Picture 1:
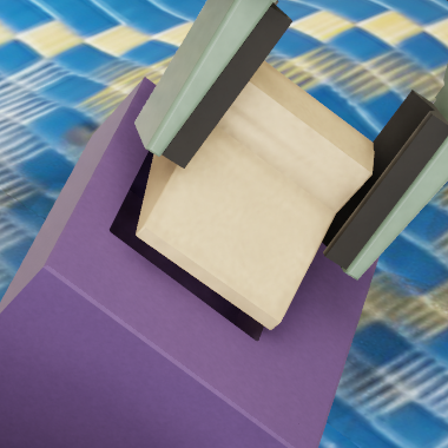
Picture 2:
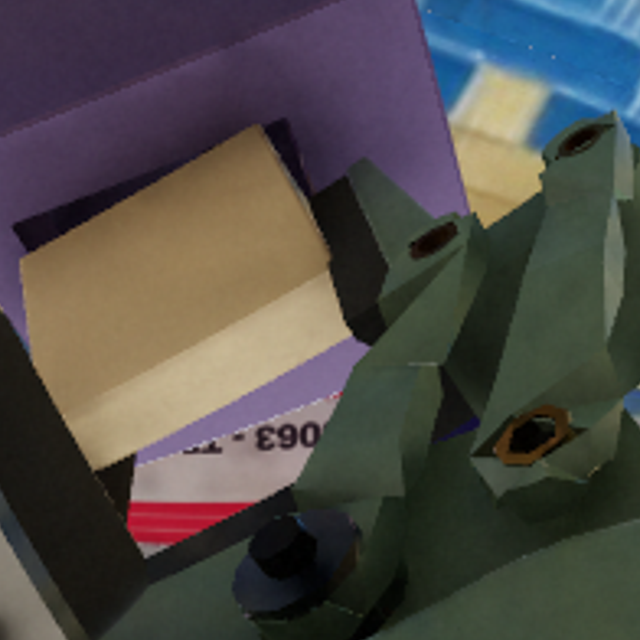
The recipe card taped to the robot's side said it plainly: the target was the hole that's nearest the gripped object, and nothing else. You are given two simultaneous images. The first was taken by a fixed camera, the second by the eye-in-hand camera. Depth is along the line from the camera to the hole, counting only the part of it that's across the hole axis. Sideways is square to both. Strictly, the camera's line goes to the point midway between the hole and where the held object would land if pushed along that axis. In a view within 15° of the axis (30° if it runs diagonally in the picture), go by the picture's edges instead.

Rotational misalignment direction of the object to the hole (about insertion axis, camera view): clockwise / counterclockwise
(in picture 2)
counterclockwise
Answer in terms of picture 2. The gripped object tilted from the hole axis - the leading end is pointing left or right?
Left
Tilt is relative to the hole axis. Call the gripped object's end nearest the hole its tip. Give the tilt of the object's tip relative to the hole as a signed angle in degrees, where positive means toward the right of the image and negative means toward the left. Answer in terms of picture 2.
-3°
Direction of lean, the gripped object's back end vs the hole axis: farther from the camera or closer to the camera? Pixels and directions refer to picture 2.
Closer
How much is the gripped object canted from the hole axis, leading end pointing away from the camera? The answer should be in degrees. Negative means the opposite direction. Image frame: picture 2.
3
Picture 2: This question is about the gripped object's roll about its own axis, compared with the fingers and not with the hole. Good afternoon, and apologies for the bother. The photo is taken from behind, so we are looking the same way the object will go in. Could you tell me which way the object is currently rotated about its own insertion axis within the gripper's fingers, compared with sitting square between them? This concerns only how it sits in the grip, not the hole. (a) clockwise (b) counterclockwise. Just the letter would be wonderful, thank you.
a
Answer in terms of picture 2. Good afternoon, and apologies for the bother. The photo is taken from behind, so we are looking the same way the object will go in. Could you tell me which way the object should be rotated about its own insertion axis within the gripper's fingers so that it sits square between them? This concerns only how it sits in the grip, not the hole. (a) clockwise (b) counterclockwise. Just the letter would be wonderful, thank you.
b
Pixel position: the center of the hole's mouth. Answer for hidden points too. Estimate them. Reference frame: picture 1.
[207, 233]
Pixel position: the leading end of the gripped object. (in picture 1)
[213, 228]
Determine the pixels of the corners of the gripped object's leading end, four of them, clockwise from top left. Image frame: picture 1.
[158, 129], [286, 223], [271, 331], [134, 234]
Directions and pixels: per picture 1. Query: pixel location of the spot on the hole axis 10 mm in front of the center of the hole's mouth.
[227, 212]
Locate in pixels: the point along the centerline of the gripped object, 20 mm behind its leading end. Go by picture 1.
[259, 187]
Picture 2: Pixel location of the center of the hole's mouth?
[196, 269]
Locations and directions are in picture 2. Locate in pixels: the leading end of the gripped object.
[201, 279]
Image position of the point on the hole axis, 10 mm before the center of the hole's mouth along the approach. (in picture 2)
[207, 307]
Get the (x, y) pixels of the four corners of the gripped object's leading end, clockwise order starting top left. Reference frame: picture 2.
[17, 260], [258, 121], [364, 290], [154, 406]
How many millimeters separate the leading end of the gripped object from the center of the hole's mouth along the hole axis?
3 mm
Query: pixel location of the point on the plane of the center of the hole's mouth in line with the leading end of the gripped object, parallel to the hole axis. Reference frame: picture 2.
[198, 269]
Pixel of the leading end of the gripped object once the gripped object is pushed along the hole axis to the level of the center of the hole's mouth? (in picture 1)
[208, 234]
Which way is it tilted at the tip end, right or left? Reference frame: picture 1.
left
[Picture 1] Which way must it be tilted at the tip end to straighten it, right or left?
right
